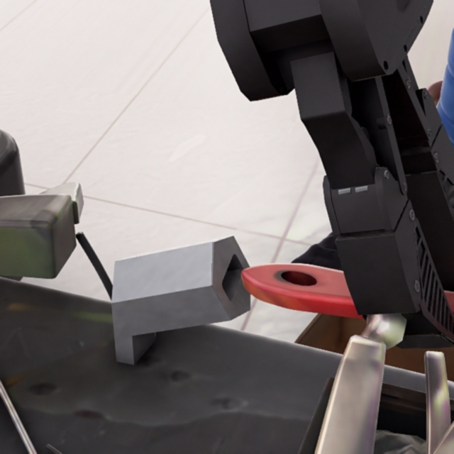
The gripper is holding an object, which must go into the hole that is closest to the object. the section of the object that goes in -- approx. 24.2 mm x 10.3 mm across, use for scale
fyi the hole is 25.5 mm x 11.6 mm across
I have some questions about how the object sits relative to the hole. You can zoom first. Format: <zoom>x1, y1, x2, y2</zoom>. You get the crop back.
<zoom>170, 160, 350, 340</zoom>
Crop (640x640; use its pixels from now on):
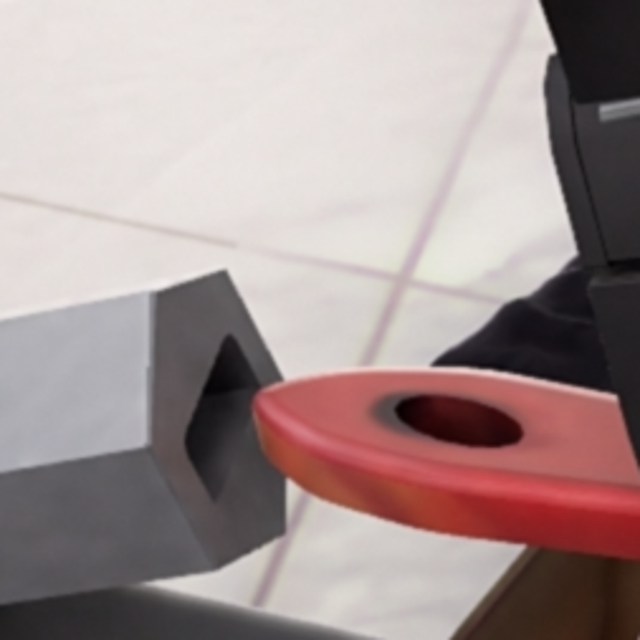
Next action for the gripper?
Tilt the object's back end 17 degrees toward the top of the picture and 3 degrees nearer to the camera, pivoting on its leading end. Turn it 2 degrees anticlockwise, as seen from its back end. Move the object 1.2 mm toward the top of the picture and 1.2 mm further from the camera. Then slide it straight in.
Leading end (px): (257, 417)
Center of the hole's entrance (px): (222, 415)
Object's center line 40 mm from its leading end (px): (533, 460)
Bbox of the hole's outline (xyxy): [180, 325, 262, 506]
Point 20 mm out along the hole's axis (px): (352, 391)
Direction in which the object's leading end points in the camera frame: [-0.91, -0.12, 0.41]
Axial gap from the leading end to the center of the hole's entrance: 5.8 mm
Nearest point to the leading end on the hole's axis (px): (259, 408)
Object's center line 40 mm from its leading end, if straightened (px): (525, 370)
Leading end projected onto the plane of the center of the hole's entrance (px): (220, 424)
